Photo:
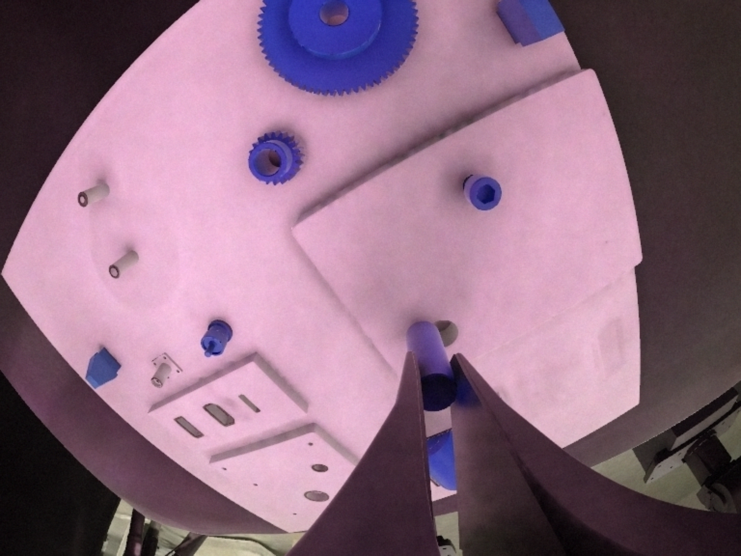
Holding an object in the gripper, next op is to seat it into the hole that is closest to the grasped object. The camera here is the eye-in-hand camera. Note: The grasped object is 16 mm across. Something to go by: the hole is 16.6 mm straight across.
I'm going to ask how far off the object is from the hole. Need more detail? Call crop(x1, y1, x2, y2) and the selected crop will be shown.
crop(330, 280, 500, 450)
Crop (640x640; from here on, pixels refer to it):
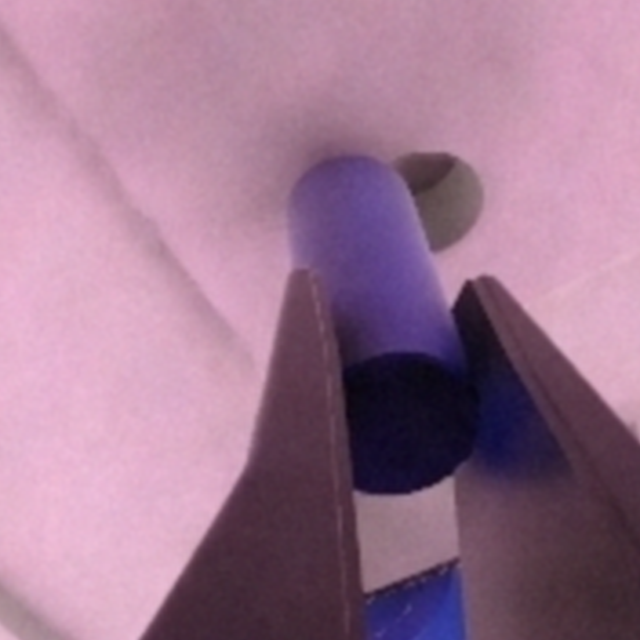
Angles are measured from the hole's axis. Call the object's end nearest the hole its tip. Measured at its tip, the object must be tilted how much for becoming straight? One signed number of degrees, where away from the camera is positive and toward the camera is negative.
-13°
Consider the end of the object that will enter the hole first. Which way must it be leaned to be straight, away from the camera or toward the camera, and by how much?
Toward the camera, 13°
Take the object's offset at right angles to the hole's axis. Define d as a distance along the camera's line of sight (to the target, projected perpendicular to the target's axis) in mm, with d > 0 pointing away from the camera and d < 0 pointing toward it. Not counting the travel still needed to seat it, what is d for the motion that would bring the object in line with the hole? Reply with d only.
6.1
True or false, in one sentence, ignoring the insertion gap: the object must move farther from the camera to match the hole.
True, it must move farther from the camera.
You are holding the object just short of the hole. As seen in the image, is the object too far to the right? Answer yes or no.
No
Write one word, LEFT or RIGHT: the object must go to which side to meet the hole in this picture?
RIGHT
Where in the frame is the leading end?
(348, 212)
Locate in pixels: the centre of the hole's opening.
(419, 206)
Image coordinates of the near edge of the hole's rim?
(406, 155)
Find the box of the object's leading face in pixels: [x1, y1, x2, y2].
[284, 153, 412, 269]
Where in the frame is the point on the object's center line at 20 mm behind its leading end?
(365, 285)
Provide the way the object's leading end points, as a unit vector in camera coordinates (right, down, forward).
[0.05, -0.24, 0.97]
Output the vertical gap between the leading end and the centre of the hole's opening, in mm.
4.9 mm
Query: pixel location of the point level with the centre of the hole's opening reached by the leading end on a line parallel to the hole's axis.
(343, 189)
